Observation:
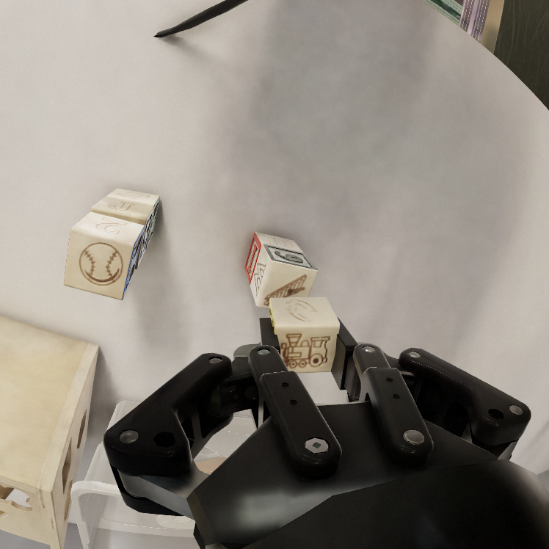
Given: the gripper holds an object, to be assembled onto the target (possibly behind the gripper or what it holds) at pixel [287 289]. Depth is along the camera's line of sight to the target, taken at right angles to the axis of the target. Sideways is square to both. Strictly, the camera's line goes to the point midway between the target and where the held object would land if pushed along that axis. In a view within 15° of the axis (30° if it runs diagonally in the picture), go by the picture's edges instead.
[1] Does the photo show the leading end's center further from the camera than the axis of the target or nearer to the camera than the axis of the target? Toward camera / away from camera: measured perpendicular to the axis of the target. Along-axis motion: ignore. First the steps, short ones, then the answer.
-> Leading end at [296, 320], target at [287, 289]
Gap along the axis ≈ 21.7 mm
Pushed straight on, it lands at [287, 300]
Its miss has a component of 9.8 px further from the camera
Scale that way ≈ 1.46 px/mm
Offset = 9.8 / 1.46 = 6.7 mm
Final answer: Further
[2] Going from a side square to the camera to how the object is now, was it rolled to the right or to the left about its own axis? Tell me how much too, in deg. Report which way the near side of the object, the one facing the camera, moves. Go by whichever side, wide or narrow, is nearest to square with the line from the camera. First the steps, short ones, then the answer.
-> Across its leading end, its midline runs from [268, 320] to [323, 319]
Square to the camera, that would run from [269, 328] to [322, 311]
So it's rolled about 19° to the right
Final answer: 19° right
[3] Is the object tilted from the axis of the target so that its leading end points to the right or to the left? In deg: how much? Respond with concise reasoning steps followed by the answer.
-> Leading end at [296, 320]
20 mm back along its center line: [302, 340]
If it were straight, that would be at [306, 341]
The difference has a component of 2.9 px to the left
At about 2.05 px/mm, that's 2.9 / 2.05 = 1.4 mm
Its back end leans asin(1.4 / 20) = 4° that way, so its leading end points to the right
Final answer: 4° right
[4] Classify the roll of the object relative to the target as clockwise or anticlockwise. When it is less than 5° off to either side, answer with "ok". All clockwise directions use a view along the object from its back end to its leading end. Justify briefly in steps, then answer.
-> Across its leading end, its midline runs from [268, 320] to [323, 319]
Matched to the target, that would run from [269, 314] to [321, 325]
So it's rolled about 15° anticlockwise
Final answer: Anticlockwise
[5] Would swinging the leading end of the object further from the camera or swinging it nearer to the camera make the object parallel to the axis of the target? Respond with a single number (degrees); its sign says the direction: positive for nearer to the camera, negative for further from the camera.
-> 5
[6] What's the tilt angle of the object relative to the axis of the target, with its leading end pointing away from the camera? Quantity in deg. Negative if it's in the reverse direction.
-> 5
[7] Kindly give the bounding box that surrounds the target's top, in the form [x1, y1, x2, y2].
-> [256, 259, 319, 315]
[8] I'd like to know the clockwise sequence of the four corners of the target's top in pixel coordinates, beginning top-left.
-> [271, 259], [319, 270], [302, 315], [256, 307]
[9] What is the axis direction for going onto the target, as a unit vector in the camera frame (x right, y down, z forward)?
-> [-0.12, -0.53, 0.84]
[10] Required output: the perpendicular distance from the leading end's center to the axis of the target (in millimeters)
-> 7.5
